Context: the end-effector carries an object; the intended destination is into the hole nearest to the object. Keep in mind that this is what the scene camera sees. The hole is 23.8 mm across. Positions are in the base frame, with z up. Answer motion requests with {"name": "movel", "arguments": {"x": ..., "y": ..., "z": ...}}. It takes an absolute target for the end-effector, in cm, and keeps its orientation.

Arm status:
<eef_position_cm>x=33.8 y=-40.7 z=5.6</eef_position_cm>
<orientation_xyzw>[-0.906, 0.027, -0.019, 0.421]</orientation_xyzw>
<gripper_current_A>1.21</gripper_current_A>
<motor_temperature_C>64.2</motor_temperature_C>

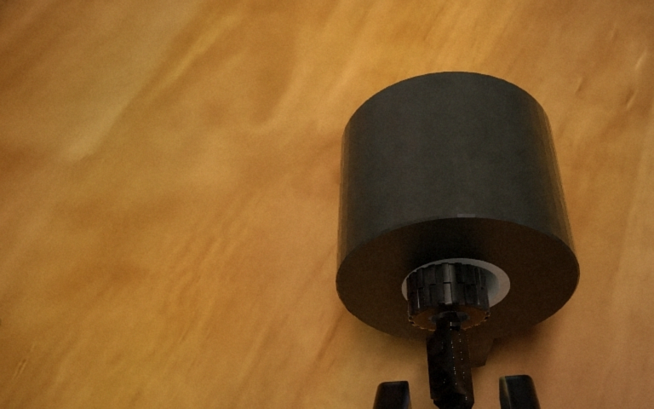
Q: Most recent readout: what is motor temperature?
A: 64.2 C
